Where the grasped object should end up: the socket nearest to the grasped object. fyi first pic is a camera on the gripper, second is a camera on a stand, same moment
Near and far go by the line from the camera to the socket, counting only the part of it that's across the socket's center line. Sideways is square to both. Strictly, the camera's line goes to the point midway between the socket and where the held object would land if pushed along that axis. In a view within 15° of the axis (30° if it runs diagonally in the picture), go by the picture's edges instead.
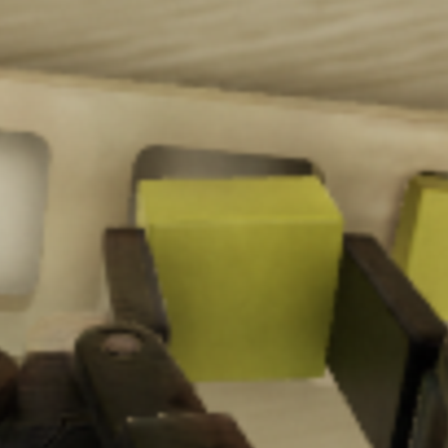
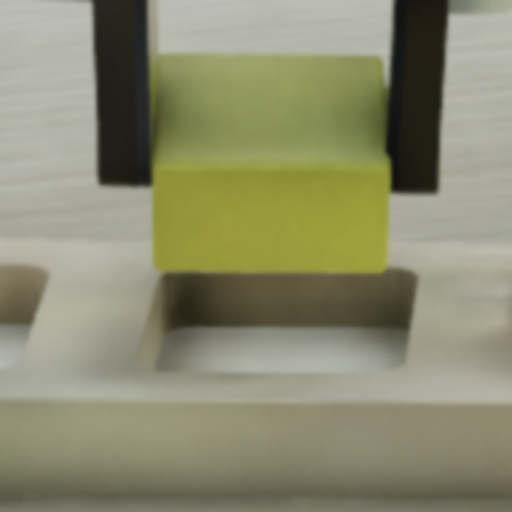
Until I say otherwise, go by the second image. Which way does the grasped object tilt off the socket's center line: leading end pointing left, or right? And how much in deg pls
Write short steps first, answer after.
Leading end at [268, 216]
10 mm back along its center line: [269, 151]
If it were straight, that would be at [266, 146]
The difference has a component of 3.3 px right
At about 7.57 px/mm, that's 3.3 / 7.57 = 0.4 mm
Its rear end leans asin(0.4 / 10) = 2° that way, so its leading end points left
Answer: 2 degrees left

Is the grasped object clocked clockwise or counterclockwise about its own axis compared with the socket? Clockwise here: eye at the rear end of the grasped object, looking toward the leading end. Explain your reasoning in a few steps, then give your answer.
Across its leading end, its midline runs from [153, 215] to [383, 217]
Matched to the socket, that would run from [154, 209] to [383, 223]
So it's rolled about 6° counterclockwise
Answer: counterclockwise

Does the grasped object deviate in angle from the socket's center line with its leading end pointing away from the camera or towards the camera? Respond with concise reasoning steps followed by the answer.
If it were straight, the grasped object would be seen about 68° from end-on
It's seen about 59° from end-on
Its rear end leans 68 - 59 = 9° towards the camera, so its leading end points away from the camera
Answer: away

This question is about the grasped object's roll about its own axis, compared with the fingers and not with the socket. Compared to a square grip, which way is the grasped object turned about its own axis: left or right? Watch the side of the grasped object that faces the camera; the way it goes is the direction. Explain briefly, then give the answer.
Across its leading end, its midline runs from [153, 215] to [383, 217]
Square in the fingers, that would run from [153, 212] to [383, 219]
So it's rolled about 2° right
Answer: right

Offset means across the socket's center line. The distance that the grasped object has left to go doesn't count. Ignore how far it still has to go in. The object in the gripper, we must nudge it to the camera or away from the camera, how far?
To the camera, 2.5 mm.

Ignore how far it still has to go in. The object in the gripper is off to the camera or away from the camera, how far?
Away from the camera, 2.5 mm.

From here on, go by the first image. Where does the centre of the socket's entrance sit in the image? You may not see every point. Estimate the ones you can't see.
[217, 244]

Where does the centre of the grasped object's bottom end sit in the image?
[222, 255]

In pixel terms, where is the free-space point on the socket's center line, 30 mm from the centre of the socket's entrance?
[243, 304]

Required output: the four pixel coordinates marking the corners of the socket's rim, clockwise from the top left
[135, 142], [327, 161], [295, 340], [113, 323]

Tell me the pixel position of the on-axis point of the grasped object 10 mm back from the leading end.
[233, 284]

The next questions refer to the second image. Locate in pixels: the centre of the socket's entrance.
[279, 317]

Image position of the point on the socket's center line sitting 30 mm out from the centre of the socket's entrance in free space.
[272, 107]

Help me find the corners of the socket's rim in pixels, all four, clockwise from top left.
[162, 264], [420, 266], [403, 373], [131, 370]

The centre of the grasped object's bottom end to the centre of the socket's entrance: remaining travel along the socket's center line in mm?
13.7 mm

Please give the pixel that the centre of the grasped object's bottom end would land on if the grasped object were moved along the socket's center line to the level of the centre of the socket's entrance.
[271, 310]

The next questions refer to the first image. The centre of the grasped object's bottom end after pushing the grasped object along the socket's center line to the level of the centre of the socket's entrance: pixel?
[212, 231]
